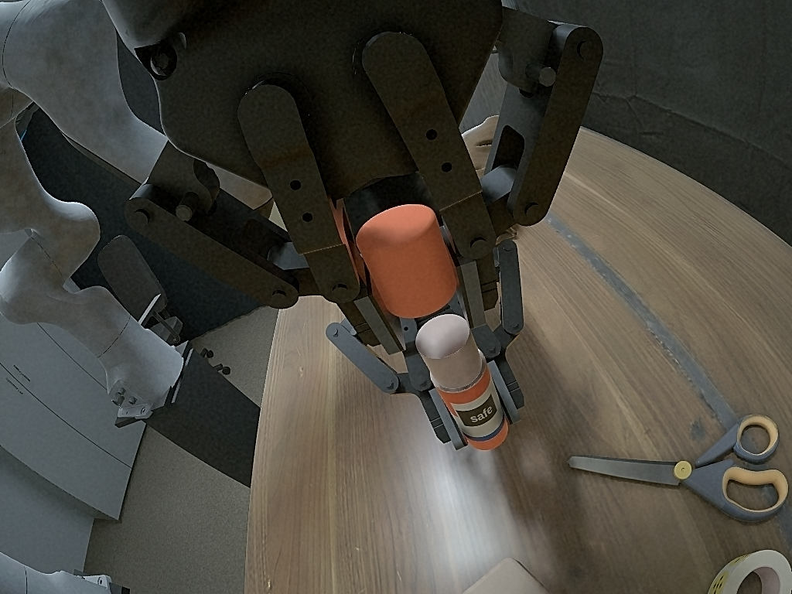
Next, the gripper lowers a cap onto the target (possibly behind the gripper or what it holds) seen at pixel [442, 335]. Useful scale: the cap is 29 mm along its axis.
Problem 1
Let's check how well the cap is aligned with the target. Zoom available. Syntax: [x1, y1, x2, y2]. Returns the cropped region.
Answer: [310, 200, 560, 450]
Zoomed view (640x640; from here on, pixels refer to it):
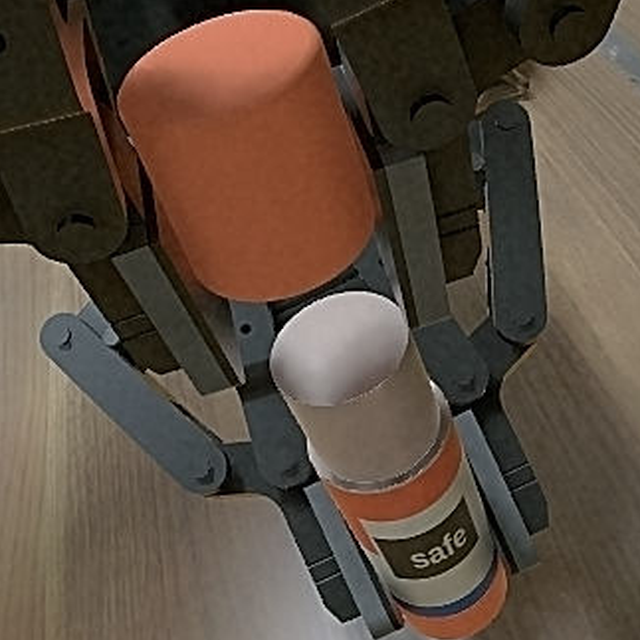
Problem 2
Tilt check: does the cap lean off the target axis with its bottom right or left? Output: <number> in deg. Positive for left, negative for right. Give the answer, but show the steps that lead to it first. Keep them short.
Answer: Bottom at (281, 231)
20 mm back along its center line: (236, 117)
If it were straight, that would be at (226, 120)
The difference has a component of 10.6 px right
At about 7.83 px/mm, that's 10.6 / 7.83 = 1.4 mm
Its upper end leans asin(1.4 / 20) = 4° that way, so its bottom points left
Answer: 4
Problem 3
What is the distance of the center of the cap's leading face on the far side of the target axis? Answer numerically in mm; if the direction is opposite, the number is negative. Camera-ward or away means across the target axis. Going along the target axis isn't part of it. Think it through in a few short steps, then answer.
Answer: Bottom at (281, 231), target at (337, 345)
Gap along the axis ≈ 27.8 mm
Pushed straight on, it lands at (340, 354)
Its miss has a component of 9.7 px towards the camera
Scale that way ≈ 4.44 px/mm
Offset = 9.7 / 4.44 = 2.2 mm
Answer: -2.2
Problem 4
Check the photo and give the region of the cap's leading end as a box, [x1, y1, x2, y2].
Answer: [191, 170, 375, 302]
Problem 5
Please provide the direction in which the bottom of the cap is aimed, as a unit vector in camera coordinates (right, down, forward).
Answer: [0.32, 0.72, 0.62]
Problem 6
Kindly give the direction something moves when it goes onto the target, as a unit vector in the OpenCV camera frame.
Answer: [0.39, 0.70, 0.60]
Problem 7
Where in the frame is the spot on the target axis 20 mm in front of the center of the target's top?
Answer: (297, 260)
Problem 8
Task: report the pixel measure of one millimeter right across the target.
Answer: 6.1
